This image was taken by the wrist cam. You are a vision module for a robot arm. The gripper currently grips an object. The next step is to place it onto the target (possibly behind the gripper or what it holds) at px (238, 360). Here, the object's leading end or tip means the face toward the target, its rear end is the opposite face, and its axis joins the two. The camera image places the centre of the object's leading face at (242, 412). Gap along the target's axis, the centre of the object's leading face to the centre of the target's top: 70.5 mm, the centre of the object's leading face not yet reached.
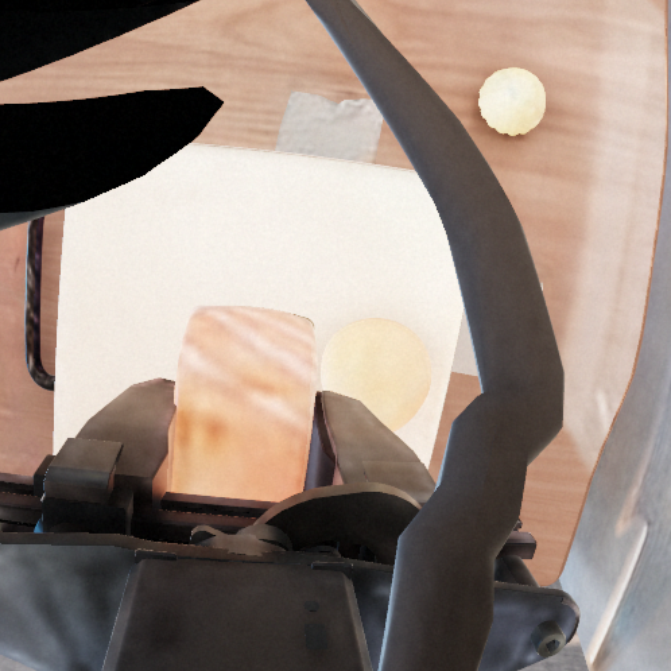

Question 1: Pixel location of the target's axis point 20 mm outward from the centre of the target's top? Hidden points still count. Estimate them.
(222, 374)
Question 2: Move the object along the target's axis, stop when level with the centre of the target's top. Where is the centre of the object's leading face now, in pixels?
(294, 350)
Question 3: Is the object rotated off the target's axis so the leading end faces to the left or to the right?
Left
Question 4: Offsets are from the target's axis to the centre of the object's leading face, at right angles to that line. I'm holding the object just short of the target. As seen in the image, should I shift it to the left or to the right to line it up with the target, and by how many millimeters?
To the left, 19.4 mm
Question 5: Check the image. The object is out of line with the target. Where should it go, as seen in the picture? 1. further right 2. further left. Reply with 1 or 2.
2
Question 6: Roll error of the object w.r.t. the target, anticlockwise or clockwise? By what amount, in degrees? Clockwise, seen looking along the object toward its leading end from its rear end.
Anticlockwise, 2.5°
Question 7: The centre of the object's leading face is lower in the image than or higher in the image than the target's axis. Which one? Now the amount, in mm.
Higher, 4.6 mm
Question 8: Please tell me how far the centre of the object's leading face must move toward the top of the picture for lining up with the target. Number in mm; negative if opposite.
-4.6
